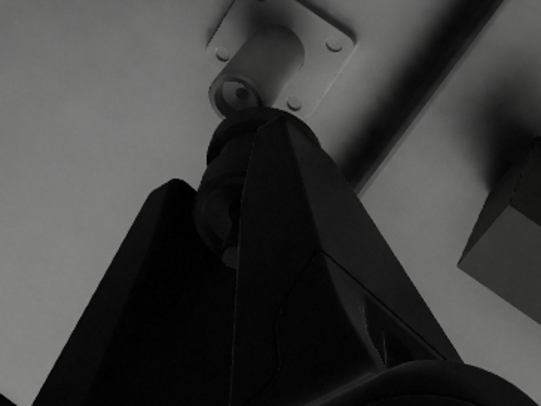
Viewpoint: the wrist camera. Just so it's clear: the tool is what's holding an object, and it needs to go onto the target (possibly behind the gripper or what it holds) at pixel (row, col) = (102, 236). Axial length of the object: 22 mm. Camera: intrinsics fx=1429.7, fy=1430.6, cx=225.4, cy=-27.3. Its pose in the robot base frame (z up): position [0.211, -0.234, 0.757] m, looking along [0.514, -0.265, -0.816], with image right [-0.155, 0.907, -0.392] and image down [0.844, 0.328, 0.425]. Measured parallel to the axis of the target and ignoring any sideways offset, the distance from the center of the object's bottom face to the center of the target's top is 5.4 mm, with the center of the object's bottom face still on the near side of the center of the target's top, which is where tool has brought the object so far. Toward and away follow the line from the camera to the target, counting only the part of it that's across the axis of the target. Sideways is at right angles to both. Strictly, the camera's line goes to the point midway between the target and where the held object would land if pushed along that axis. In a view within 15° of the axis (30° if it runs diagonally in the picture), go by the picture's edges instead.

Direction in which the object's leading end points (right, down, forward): [0.19, -0.43, 0.88]
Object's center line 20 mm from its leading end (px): (239, 246)
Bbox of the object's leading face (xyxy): [210, 104, 323, 202]

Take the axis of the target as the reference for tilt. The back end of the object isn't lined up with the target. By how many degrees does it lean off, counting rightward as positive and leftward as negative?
+10°
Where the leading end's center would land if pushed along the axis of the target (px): (282, 132)
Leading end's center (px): (266, 153)

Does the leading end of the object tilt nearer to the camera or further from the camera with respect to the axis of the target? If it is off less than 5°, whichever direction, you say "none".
Further

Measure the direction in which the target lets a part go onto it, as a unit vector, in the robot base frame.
[0.00, 0.00, -1.00]

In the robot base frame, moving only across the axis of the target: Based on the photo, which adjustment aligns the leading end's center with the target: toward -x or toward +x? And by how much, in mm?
-x, 2 mm
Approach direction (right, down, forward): [0.39, -0.42, 0.82]

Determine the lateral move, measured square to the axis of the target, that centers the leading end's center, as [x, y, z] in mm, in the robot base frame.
[-1.9, -7.0, 0.0]
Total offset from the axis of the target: 7 mm
